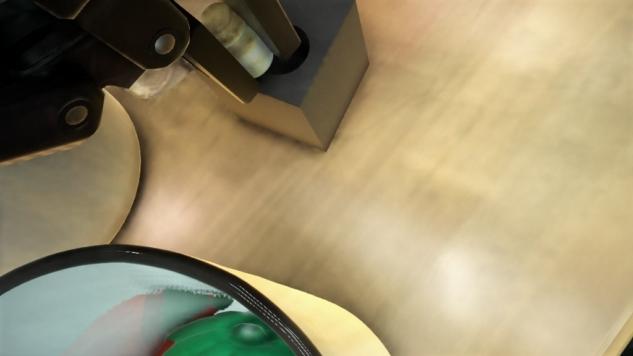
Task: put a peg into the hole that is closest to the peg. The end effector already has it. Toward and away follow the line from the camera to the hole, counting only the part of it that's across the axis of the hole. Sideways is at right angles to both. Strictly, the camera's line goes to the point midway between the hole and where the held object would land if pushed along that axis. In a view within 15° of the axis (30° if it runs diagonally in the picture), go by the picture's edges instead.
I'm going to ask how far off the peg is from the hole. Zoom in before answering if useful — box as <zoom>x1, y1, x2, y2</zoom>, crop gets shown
<zoom>150, 0, 340, 190</zoom>
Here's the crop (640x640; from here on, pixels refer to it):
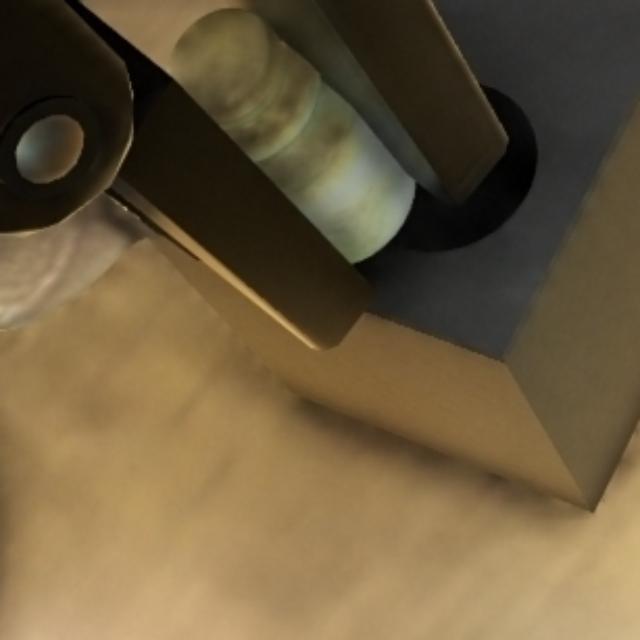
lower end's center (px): (345, 197)
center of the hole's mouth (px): (444, 165)
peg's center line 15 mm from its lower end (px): (256, 100)
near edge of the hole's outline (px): (487, 236)
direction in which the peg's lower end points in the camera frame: [0.32, 0.25, 0.92]
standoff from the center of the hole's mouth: 1.6 mm
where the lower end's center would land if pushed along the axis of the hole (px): (352, 207)
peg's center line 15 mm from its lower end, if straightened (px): (276, 92)
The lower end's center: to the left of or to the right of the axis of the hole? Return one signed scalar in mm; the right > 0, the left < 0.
-8.4
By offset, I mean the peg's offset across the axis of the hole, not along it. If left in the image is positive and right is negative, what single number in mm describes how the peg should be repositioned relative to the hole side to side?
-8.4 mm
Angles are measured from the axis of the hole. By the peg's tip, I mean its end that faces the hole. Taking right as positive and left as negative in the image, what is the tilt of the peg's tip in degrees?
6°
